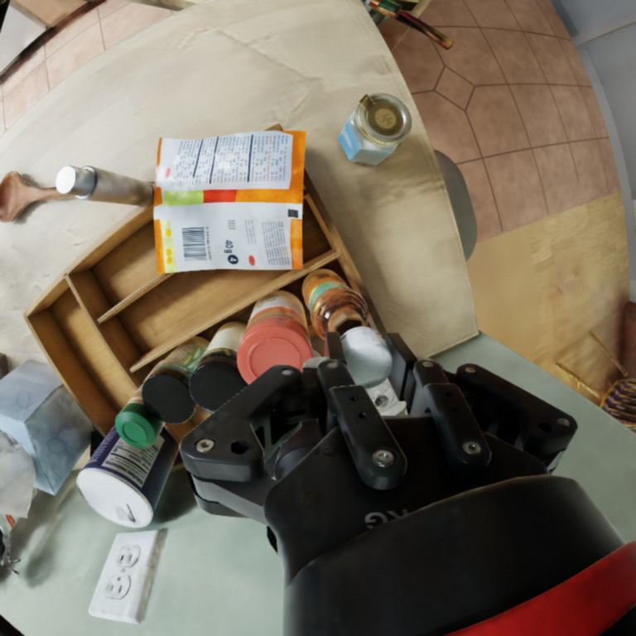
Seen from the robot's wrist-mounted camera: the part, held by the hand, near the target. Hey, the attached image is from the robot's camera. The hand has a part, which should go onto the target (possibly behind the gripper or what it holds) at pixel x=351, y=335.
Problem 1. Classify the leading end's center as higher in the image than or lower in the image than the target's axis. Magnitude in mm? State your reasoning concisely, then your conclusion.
Leading end at (360, 351), target at (351, 335)
Gap along the axis ≈ 18.7 mm
Pushed straight on, it lands at (353, 339)
Its miss has a component of 4.9 px toward the bottom of the picture
Scale that way ≈ 1.52 px/mm
Offset = 4.9 / 1.52 = 3.2 mm
=> 3.2 mm lower
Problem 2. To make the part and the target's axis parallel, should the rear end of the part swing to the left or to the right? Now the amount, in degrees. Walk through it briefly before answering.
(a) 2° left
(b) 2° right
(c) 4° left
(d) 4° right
Leading end at (360, 351)
20 mm back along its center line: (367, 366)
If it were straight, that would be at (369, 366)
The difference has a component of 2.5 px to the left
At about 1.91 px/mm, that's 2.5 / 1.91 = 1.3 mm
Its rear end leans asin(1.3 / 20) = 4° that way, so its leading end points to the right
=> d
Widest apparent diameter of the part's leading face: 52 px
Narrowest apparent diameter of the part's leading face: 47 px
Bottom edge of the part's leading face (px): (359, 374)
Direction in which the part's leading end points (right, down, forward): [-0.04, -0.28, 0.96]
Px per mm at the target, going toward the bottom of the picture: 1.5
